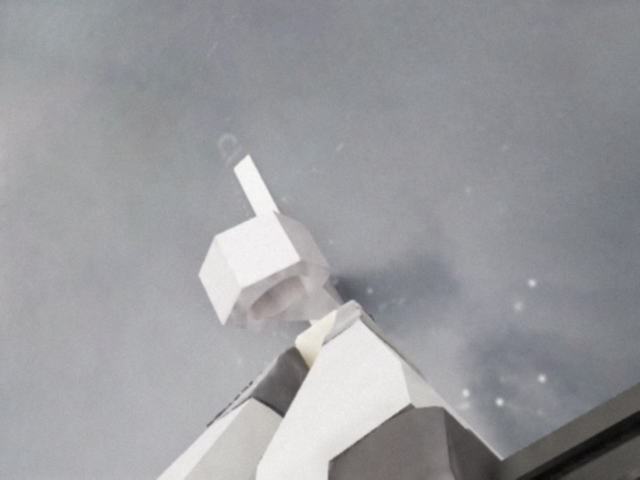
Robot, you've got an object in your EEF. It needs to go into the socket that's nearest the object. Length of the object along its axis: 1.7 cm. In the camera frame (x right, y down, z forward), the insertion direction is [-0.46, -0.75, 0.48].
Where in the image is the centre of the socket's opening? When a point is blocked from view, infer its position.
[278, 298]
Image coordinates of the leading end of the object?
[318, 322]
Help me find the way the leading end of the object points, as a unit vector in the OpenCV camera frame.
[-0.52, -0.82, 0.26]
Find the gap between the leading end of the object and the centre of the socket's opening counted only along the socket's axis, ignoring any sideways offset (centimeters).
1.61 cm
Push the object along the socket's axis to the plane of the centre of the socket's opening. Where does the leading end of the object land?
[290, 272]
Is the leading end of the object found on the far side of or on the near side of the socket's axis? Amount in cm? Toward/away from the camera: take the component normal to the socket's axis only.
near side, 0.99 cm
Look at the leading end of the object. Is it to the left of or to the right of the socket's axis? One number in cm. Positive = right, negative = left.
0.60
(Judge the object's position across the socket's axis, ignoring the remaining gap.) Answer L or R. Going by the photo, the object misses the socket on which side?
R
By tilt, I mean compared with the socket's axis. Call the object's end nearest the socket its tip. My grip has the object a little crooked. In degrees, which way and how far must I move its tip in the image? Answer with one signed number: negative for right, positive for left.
-2°
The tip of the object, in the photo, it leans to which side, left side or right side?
left
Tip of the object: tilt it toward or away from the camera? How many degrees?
Away, 13°
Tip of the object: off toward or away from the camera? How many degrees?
Toward, 13°
